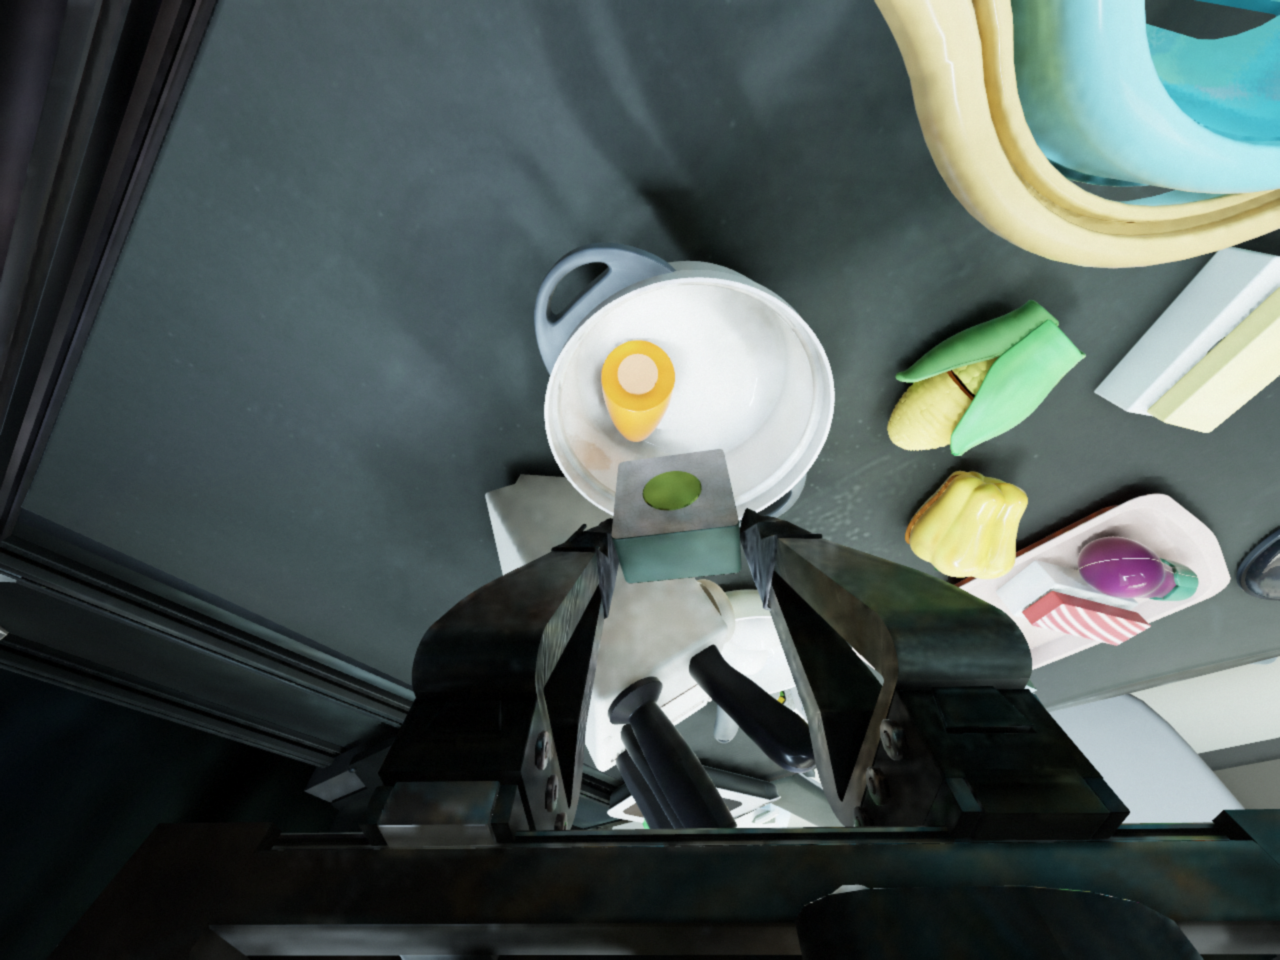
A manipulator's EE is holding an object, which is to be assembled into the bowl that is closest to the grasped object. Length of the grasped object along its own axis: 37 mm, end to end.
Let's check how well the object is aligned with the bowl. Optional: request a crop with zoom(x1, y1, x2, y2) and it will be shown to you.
zoom(400, 120, 1020, 740)
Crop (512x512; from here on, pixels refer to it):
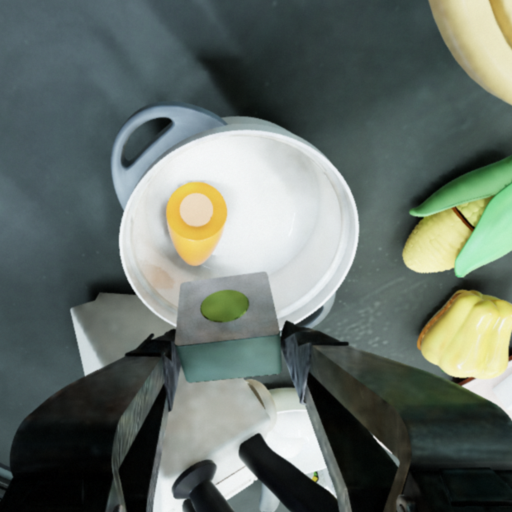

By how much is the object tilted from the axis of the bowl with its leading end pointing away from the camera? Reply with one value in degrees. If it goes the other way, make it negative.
-1

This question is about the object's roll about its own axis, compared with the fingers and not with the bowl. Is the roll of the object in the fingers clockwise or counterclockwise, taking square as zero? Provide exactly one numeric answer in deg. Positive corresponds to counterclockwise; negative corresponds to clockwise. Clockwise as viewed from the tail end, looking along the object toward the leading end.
8

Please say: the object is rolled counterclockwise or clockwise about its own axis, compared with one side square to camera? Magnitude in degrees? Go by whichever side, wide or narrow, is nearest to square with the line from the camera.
counterclockwise, 5°

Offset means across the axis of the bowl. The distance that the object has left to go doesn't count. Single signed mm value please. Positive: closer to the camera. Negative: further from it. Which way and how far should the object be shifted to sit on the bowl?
2

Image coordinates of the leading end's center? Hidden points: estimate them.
(226, 295)

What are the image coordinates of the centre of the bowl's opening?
(237, 255)

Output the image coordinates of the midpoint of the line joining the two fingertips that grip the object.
(229, 334)

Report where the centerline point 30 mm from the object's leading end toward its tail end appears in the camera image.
(229, 346)

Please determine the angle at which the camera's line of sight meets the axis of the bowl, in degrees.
32°

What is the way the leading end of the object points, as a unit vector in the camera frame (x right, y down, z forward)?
[0.02, -0.63, 0.78]

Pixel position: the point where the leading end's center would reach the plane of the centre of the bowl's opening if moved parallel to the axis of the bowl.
(223, 259)
